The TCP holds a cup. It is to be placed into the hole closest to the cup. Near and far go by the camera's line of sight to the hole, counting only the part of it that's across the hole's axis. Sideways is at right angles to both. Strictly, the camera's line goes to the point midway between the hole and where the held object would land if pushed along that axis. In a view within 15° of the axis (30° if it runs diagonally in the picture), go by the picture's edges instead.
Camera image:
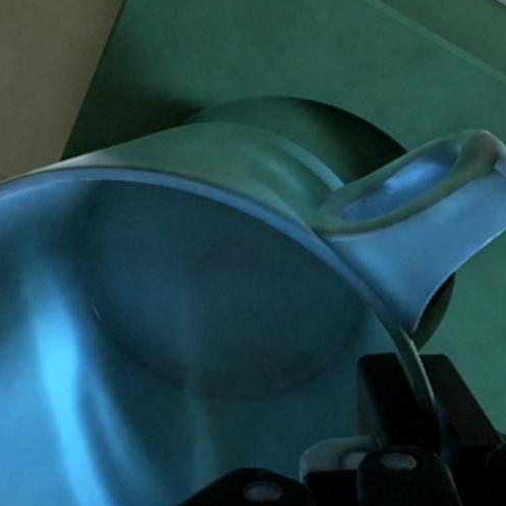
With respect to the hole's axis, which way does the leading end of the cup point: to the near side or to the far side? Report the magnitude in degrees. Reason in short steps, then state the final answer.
If it were straight, the cup would be seen about 35° from end-on
It's seen about 31° from end-on
Its rear end leans 35 - 31 = 4° to the near side, so its leading end points to the far side
Final answer: Far side, 4 degrees

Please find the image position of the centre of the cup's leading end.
(223, 262)

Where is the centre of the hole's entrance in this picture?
(280, 257)

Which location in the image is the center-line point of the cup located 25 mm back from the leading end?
(196, 320)

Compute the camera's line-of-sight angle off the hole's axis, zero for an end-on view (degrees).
33 degrees

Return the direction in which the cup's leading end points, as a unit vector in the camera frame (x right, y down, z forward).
[0.27, -0.54, 0.80]

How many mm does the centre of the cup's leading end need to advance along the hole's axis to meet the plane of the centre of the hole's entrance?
11.5 mm

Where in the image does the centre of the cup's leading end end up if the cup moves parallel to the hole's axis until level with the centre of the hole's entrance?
(238, 238)

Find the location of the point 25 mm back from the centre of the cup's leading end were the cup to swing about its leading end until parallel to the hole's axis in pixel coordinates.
(187, 323)
